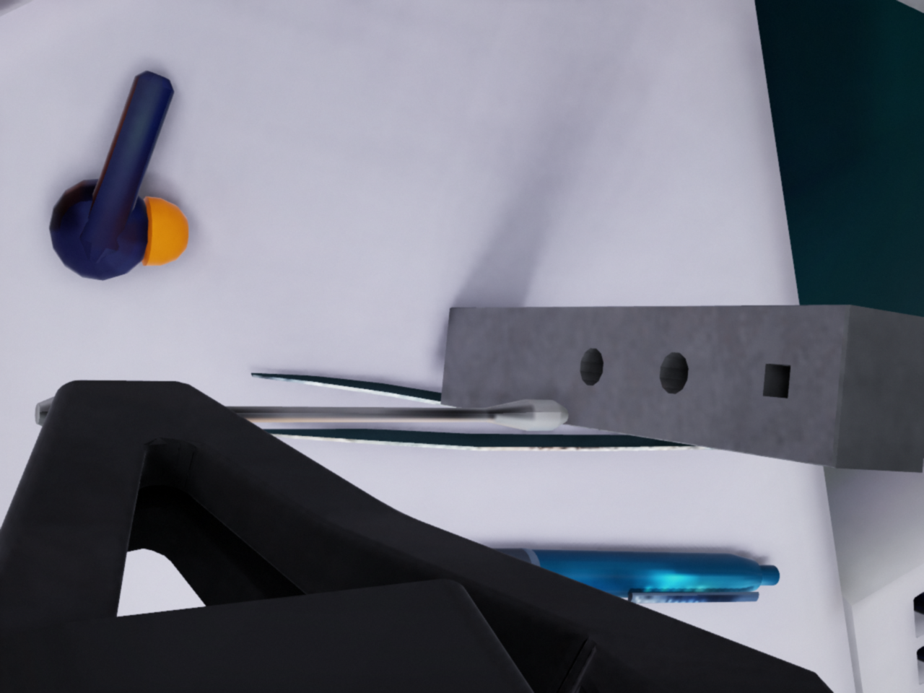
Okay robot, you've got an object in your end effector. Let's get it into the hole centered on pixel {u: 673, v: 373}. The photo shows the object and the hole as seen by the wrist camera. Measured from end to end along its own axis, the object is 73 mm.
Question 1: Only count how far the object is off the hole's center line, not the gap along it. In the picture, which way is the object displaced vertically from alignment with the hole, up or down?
Down

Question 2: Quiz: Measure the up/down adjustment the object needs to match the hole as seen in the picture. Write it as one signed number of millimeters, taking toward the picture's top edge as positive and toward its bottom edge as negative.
+8 mm

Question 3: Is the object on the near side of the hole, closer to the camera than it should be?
No

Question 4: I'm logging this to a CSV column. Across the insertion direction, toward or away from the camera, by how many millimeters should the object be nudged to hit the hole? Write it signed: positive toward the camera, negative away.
6

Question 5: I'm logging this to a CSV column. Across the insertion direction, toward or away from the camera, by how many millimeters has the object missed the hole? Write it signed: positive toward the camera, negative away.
-6

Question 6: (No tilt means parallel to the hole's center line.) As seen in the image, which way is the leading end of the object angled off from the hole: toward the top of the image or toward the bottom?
top

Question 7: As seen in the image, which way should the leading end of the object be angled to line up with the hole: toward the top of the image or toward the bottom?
bottom

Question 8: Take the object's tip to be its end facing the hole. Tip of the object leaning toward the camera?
No
